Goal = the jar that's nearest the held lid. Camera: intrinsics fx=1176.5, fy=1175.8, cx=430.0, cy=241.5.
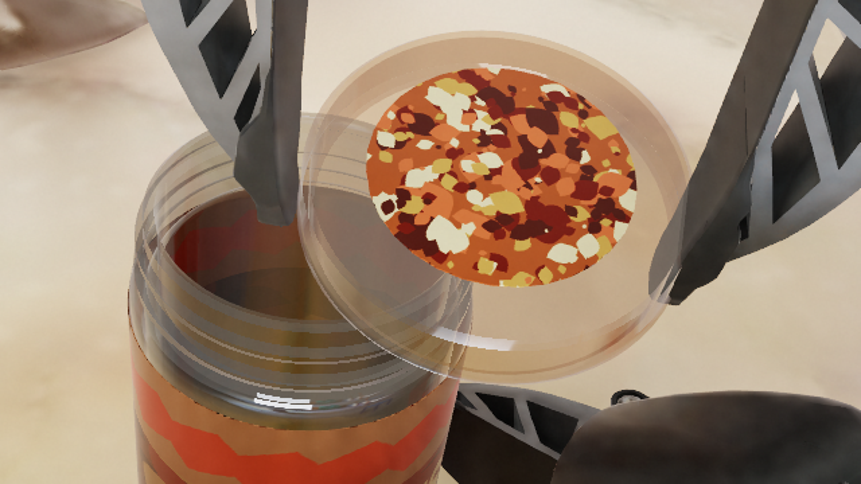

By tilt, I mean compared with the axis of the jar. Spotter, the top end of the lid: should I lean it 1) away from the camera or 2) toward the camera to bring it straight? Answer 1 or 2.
1

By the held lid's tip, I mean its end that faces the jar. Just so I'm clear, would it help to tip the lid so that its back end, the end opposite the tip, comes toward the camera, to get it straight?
No

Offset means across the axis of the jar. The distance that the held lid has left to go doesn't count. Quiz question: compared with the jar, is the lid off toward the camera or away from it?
Toward it

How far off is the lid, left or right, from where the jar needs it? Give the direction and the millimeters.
31.1 mm right

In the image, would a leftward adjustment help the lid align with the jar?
Yes
